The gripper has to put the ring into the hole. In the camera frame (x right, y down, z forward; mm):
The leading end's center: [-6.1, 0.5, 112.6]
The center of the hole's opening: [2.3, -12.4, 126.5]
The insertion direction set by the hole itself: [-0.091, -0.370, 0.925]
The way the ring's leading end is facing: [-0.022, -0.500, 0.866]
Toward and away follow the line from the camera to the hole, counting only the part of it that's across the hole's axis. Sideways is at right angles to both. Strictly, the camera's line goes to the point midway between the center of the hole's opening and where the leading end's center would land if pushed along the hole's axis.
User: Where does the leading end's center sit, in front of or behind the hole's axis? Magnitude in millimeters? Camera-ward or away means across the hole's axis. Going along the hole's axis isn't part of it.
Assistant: Behind, 4.5 mm
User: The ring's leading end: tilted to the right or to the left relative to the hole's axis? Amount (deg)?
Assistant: Right, 6 deg
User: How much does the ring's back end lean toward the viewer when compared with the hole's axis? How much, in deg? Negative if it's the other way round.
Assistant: -7
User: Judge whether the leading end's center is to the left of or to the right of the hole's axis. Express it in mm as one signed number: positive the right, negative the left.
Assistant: -11.2
